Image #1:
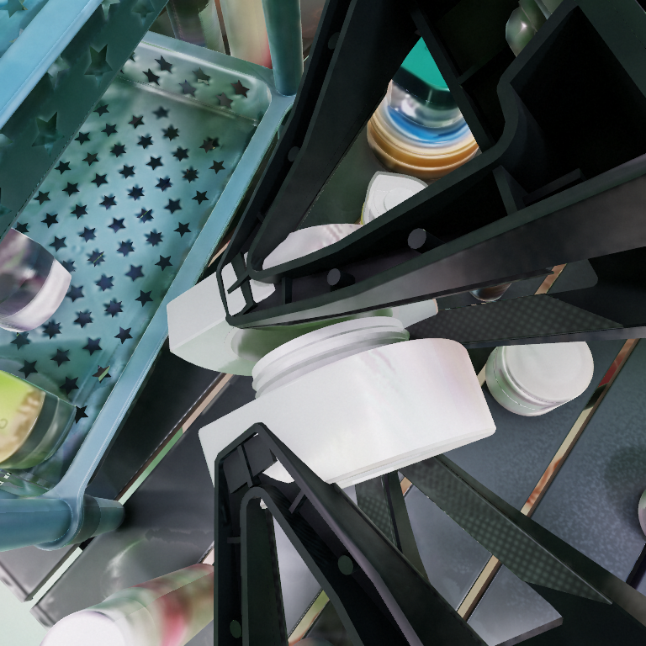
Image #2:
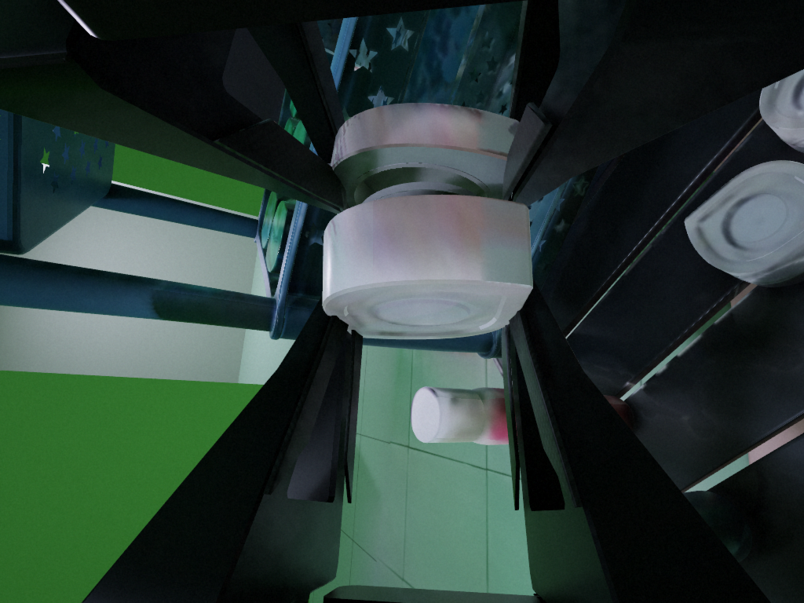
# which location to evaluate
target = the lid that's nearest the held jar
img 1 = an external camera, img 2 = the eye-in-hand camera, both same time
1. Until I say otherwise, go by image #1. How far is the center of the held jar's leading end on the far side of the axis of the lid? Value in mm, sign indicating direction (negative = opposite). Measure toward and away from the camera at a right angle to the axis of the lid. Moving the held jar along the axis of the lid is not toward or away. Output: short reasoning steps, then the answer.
Image #1: leading end at [328, 352], lid at [313, 333]
Image #2: leading end at [421, 219], lid at [420, 205]
Let g be the gap along the axis, d the offset away from image #1's camera, and s the offset to the right in image #1
s ≈ 2.4 mm
In image #1 it looks 4.7 mm out along the axis: 0.93 g + 0.36 d = 4.7
In image #2 it looks 0.6 mm across the axis (right is positive): 0.89 d + 0.45 s = 0.6
Solving: g = 5.3 mm, d = -0.5 mm
=> -0.5

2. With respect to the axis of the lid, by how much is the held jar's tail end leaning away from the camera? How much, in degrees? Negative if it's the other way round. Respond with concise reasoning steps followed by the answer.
If it were straight, the held jar would be seen about 71° from end-on
It's seen about 74° from end-on
Its tail end leans 74 - 71 = 3° away from the camera, so its leading end points towards the camera
=> 3
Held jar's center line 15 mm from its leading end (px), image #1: [349, 414]
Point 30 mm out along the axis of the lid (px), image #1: [342, 463]
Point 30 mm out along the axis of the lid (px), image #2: [412, 308]
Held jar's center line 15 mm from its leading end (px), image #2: [422, 269]
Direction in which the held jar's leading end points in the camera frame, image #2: [0.00, -0.96, 0.30]
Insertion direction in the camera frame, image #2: [0.09, -0.97, 0.23]
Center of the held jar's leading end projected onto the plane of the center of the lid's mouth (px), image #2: [423, 201]
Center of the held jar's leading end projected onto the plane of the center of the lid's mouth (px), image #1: [323, 330]
